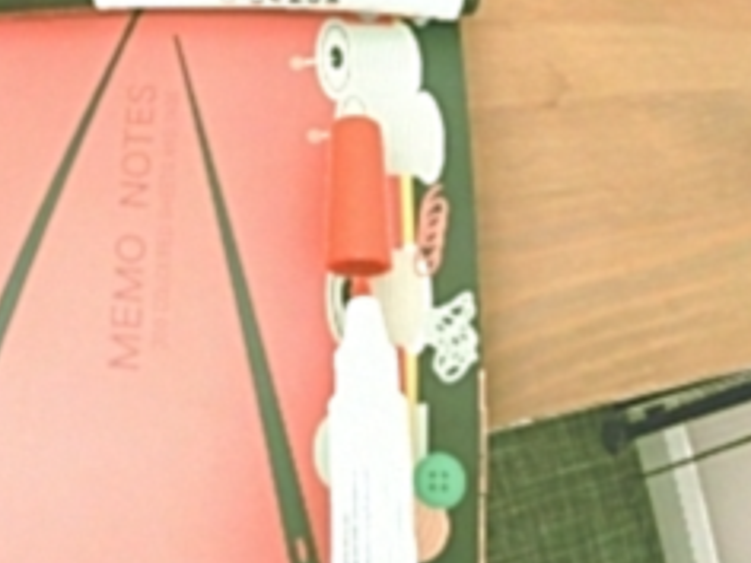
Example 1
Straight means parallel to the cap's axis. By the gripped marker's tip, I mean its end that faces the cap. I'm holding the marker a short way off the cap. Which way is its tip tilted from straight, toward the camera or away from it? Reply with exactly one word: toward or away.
away

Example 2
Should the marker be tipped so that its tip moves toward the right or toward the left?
Its tip should move toward the right.

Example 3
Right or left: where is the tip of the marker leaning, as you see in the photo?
left
